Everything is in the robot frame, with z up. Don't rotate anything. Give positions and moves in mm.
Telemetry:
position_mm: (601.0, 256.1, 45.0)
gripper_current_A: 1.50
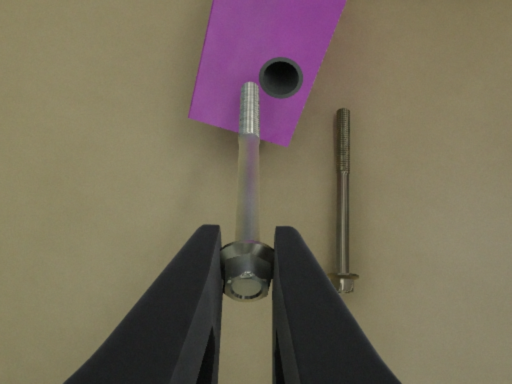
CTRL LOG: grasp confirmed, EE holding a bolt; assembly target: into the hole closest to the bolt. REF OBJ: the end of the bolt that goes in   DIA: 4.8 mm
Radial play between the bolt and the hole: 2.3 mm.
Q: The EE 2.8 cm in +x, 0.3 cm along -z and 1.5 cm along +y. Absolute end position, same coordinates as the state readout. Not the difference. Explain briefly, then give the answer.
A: Now at (601.0, 256.1, 45.0)
Move by (28.0, 15.0, -3.0)
x: 601.0 + 28.0 = 629.0
y: 256.1 + 15.0 = 271.1
z: 45.0 - 3.0 = 42.0
So: (629.0, 271.1, 42.0)
